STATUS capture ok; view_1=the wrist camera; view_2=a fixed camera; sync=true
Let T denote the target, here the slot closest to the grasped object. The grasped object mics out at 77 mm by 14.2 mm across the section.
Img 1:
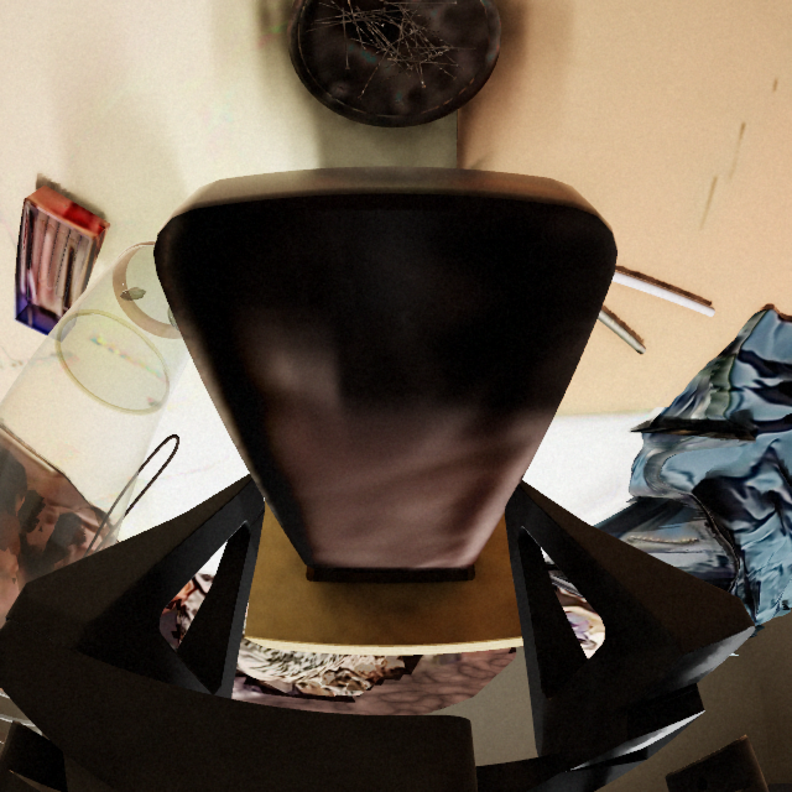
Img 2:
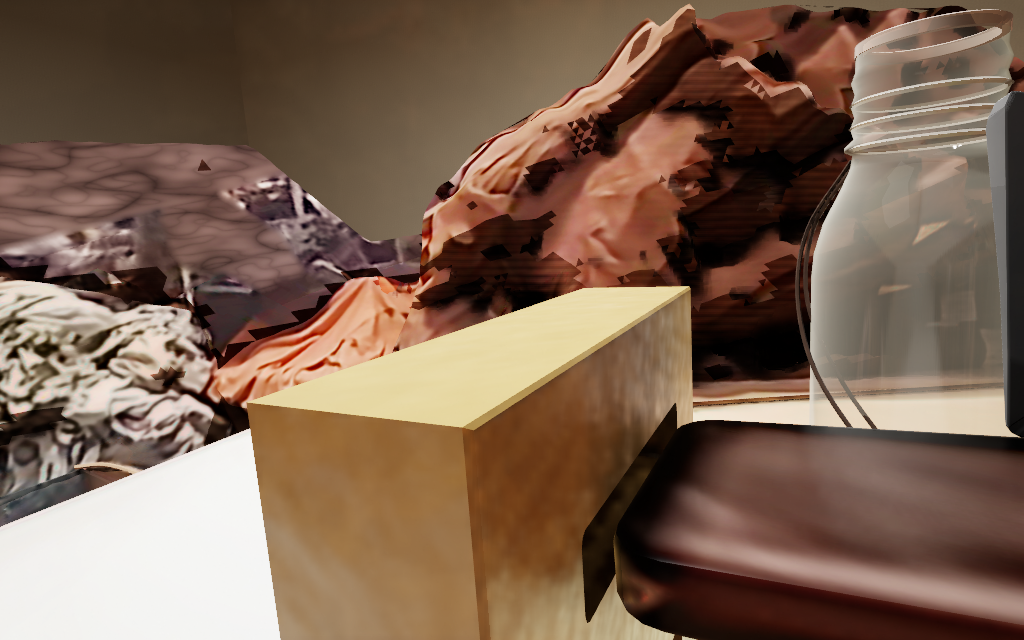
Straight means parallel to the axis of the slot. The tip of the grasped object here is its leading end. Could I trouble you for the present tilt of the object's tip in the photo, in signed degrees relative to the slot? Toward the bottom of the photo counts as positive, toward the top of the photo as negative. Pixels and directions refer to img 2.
+1.7°
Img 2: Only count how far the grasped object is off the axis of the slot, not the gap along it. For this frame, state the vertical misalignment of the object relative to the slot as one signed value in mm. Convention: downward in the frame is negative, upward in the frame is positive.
-1.5 mm
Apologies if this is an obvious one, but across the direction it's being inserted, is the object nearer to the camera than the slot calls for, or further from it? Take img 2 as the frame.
further
